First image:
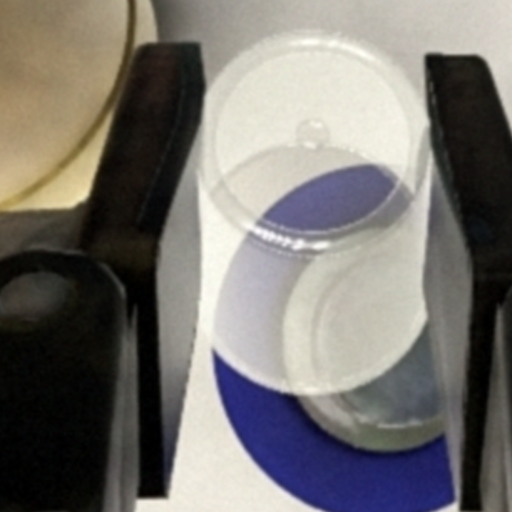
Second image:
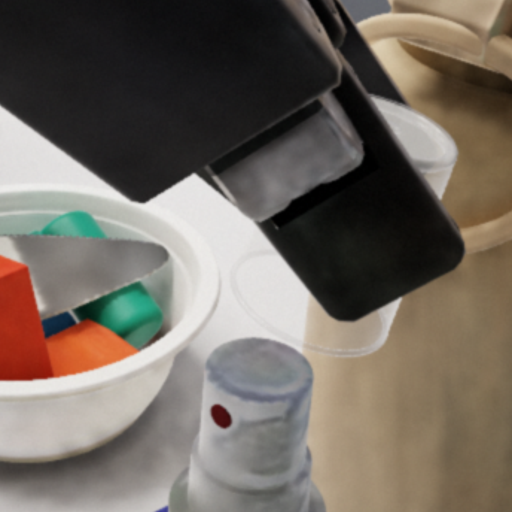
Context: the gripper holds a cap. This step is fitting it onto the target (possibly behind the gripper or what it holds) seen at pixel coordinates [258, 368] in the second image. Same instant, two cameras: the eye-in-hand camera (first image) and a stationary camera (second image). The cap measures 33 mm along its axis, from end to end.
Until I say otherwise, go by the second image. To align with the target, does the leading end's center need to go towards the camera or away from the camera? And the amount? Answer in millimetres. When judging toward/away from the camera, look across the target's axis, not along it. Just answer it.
towards, 10.9 mm
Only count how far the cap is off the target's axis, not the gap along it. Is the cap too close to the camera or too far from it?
Too far
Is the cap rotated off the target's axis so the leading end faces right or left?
left
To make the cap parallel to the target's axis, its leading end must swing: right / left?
right
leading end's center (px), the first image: (311, 260)
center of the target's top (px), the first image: (400, 340)
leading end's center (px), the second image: (308, 302)
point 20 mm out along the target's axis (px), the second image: (268, 262)
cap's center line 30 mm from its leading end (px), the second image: (383, 143)
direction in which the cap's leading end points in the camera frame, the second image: [-0.27, 0.77, 0.58]
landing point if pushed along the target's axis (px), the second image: (304, 333)
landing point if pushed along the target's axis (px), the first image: (311, 262)
